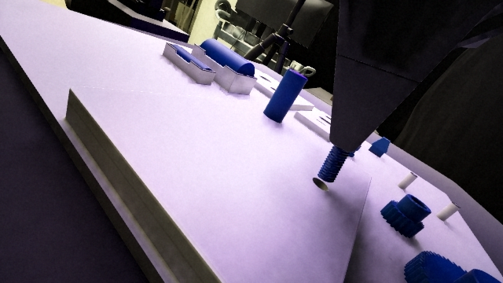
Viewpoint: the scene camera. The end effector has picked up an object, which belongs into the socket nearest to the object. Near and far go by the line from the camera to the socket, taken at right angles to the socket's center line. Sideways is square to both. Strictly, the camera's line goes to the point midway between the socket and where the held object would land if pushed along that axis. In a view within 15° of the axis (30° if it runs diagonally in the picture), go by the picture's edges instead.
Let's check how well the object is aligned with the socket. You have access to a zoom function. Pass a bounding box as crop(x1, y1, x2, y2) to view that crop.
crop(270, 120, 370, 220)
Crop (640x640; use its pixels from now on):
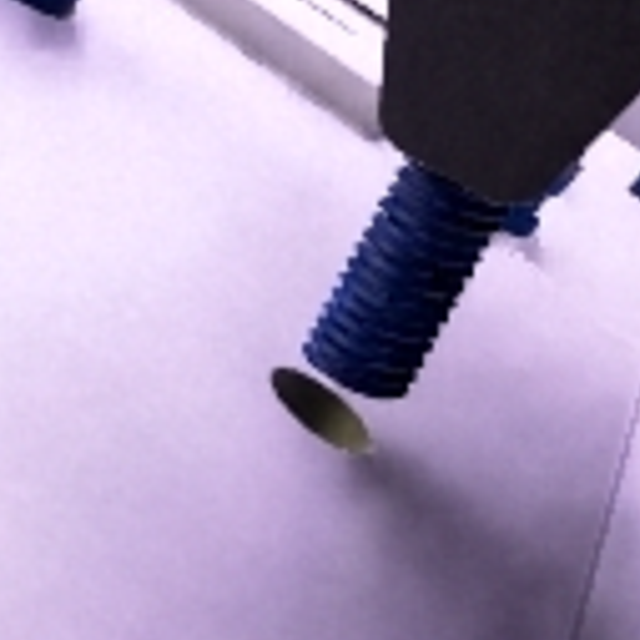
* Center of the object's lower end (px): x=352, y=372
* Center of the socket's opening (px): x=322, y=408
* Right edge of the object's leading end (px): x=404, y=401
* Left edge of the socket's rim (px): x=274, y=370
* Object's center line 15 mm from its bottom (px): x=445, y=202
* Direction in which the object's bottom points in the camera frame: [-0.34, 0.88, 0.33]
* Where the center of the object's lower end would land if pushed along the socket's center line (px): x=322, y=408
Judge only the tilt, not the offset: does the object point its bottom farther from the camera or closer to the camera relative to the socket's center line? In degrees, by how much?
Closer, 0.6 degrees
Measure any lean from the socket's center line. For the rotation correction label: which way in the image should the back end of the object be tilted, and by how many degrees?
Right, 9.4°
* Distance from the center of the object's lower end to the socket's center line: 0.02 cm
